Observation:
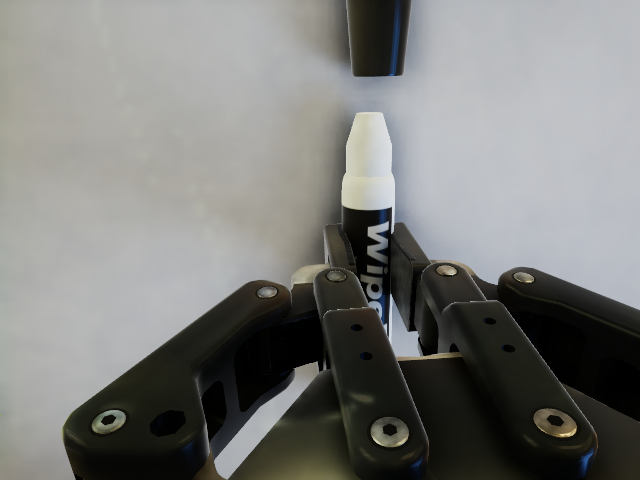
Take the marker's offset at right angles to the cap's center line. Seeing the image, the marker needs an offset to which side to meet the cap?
The right

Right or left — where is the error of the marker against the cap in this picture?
Left

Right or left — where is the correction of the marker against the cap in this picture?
Right
